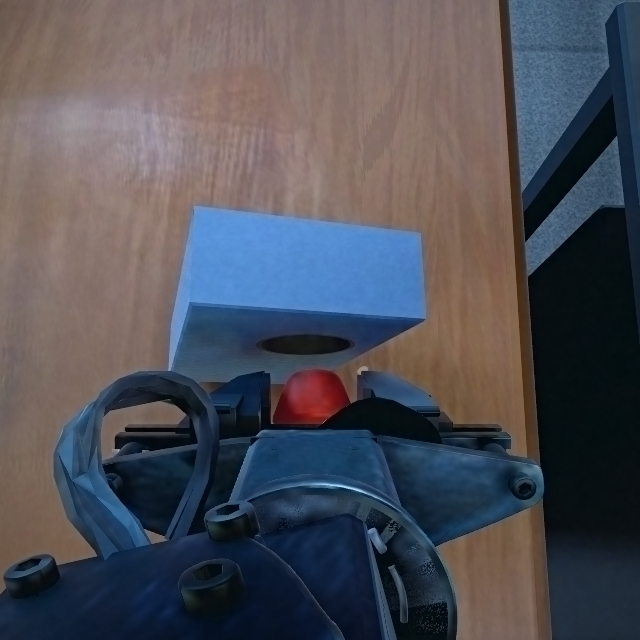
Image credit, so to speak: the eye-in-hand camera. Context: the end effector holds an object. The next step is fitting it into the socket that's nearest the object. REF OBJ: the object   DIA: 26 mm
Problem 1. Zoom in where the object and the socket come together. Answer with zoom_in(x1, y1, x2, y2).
zoom_in(250, 300, 430, 480)
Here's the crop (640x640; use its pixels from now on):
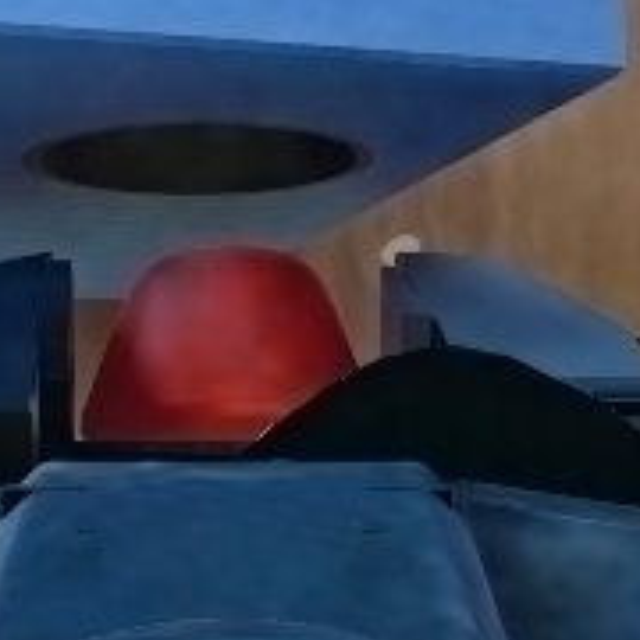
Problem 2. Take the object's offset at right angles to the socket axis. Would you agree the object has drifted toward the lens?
No
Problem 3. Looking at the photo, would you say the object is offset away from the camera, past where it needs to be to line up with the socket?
Yes
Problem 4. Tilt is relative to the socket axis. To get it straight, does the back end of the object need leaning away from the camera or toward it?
Away from the camera
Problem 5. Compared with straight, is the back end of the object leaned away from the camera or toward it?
Toward the camera
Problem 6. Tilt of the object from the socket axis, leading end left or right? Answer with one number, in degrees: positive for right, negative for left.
0
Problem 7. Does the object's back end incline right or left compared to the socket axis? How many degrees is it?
0°
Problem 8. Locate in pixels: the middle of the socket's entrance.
(197, 162)
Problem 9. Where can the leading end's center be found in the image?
(227, 255)
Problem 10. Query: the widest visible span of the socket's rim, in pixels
322
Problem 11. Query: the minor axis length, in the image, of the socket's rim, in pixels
69
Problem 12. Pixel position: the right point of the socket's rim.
(358, 160)
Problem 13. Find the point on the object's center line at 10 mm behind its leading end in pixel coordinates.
(228, 364)
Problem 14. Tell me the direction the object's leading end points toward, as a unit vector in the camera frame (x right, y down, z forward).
[-0.01, -0.94, 0.34]
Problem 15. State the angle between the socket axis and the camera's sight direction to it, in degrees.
78
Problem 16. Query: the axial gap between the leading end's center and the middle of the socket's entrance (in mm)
6.9
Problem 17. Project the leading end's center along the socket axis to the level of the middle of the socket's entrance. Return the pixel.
(227, 180)
